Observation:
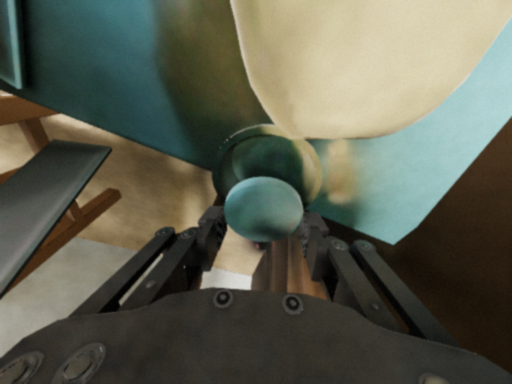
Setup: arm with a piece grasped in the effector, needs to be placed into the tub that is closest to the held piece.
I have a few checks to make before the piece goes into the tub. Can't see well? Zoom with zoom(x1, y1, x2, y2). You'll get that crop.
zoom(180, 80, 340, 240)
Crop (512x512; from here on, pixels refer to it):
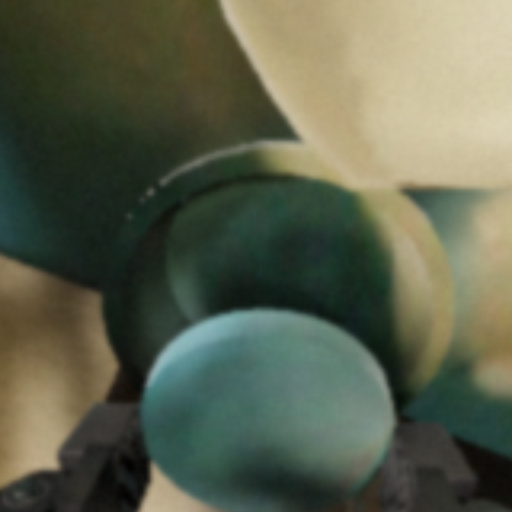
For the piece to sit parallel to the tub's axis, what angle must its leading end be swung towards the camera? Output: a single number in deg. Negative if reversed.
-2
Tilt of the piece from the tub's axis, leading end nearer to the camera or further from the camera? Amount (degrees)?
nearer, 2°
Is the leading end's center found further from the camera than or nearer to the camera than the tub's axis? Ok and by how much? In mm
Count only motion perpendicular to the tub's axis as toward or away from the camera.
further, 5.0 mm
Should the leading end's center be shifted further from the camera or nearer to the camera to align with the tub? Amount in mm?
nearer, 5.0 mm
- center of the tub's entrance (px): (272, 329)
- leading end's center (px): (266, 403)
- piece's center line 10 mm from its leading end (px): (264, 442)
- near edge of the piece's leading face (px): (275, 305)
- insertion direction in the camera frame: [0.09, -0.59, 0.80]
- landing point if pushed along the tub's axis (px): (271, 349)
